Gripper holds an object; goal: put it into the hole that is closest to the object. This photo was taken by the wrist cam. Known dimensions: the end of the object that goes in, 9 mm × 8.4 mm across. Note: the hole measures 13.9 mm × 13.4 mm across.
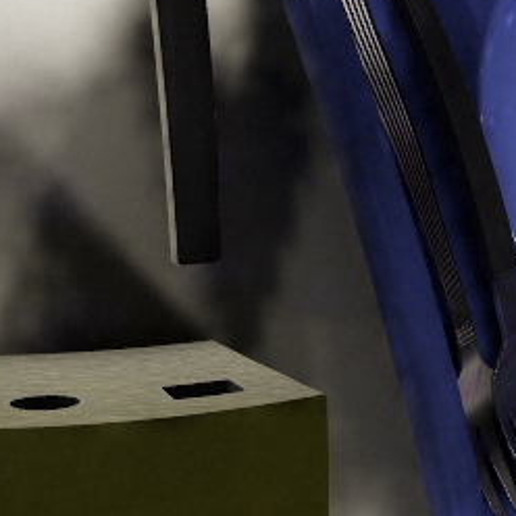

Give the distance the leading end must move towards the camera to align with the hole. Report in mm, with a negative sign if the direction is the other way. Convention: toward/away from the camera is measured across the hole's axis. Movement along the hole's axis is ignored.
-1
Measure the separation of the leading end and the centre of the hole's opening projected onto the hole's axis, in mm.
26 mm
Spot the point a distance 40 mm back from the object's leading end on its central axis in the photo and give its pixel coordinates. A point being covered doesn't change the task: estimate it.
(182,62)
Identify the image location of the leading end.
(196,262)
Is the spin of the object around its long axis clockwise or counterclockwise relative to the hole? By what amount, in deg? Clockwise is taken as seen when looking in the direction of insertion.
Clockwise, 2°
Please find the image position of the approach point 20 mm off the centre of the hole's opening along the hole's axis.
(198,291)
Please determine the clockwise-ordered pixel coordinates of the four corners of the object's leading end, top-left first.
(170,263), (212,259), (222,261), (178,265)
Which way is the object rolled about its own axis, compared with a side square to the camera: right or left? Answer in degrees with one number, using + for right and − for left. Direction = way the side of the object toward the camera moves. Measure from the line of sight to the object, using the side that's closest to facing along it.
11
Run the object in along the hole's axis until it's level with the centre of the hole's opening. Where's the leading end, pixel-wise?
(202,390)
